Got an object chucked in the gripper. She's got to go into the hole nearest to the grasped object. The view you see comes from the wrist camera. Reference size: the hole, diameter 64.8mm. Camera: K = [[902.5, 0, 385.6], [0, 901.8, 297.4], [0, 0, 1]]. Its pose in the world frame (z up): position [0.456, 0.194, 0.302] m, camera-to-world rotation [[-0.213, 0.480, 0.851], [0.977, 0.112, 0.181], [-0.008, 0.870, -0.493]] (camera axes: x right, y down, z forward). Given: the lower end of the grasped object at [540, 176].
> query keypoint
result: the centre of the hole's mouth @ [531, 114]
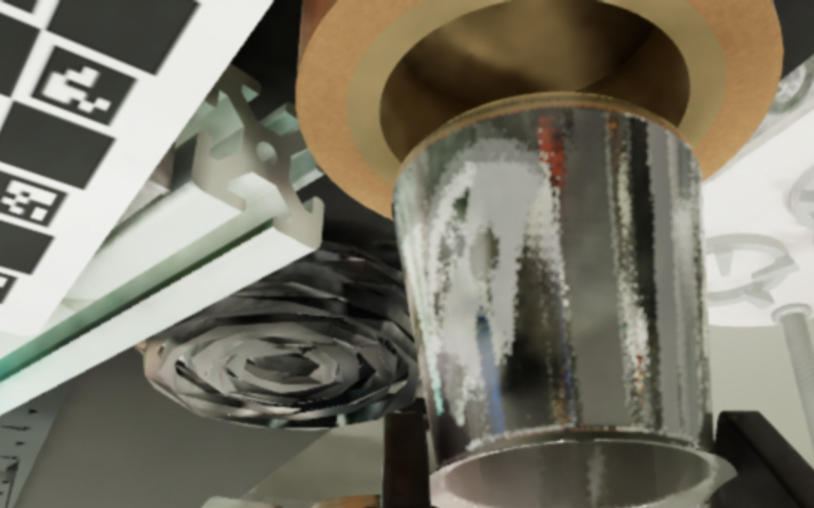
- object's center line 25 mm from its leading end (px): [549, 278]
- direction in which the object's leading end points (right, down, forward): [0.01, -0.89, 0.46]
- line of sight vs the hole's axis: 49°
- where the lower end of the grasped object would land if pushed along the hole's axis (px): [536, 136]
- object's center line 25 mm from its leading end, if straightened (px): [549, 276]
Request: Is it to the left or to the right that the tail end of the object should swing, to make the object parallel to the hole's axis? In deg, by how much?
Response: 0°
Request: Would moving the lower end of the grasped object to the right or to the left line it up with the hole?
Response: left
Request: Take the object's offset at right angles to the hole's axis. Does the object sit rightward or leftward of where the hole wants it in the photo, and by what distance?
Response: Rightward, 1 mm
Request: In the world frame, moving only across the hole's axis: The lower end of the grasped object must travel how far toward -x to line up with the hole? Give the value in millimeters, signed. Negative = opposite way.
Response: 6
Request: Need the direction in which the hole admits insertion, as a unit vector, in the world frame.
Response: [0.00, 0.00, -1.00]
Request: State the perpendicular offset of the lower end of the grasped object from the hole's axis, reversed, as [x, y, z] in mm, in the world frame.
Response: [-6.4, -3.5, 0.0]
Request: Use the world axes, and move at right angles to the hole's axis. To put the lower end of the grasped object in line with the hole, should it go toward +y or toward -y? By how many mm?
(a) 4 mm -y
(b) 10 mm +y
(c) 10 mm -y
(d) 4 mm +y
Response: a
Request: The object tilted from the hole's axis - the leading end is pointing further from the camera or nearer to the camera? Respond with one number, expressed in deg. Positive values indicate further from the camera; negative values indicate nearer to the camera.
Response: -2
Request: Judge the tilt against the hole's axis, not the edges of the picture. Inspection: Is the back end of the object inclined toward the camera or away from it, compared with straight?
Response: The back end is inclined 2° away from the camera.
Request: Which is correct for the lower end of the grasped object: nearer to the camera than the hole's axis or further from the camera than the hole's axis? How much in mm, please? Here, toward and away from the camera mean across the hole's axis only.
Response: 7 mm further
